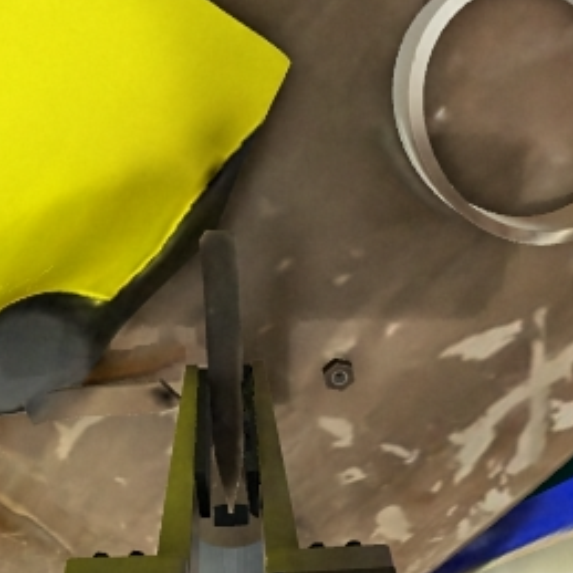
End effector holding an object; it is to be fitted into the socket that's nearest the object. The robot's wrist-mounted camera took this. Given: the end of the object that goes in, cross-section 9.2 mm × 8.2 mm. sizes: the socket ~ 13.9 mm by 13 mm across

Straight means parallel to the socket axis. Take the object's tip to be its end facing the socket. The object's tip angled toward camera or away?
away
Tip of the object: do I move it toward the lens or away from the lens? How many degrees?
Toward the lens, 3°
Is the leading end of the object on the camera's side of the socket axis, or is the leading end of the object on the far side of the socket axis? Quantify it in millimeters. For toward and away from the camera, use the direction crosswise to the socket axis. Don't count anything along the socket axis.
0 mm
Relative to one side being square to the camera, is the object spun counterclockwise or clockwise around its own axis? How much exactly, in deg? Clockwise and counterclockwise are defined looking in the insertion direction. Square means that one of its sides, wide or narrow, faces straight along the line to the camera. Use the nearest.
Hard to tell from this view: somewhere between 38° clockwise and 6° clockwise. A closer look or another angle would help.
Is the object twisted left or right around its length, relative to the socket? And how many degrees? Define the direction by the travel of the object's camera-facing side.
Unclear from this view: somewhere between 19° left and 13° right. A closer look or another angle would help.
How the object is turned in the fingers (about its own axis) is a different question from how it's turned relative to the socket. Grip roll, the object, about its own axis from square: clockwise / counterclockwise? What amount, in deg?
Can't tell exactly from this view: somewhere between 15° clockwise and 17° counterclockwise. A closer look or another angle would help.
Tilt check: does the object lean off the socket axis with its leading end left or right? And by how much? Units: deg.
right, 1°
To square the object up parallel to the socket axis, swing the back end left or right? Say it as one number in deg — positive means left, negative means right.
-1
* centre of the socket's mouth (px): (231, 514)
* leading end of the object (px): (232, 505)
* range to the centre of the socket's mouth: 23.4 cm
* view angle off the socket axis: 46°
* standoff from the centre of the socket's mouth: 5 mm
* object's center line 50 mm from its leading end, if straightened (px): (229, 393)
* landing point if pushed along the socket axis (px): (233, 515)
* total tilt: 3°
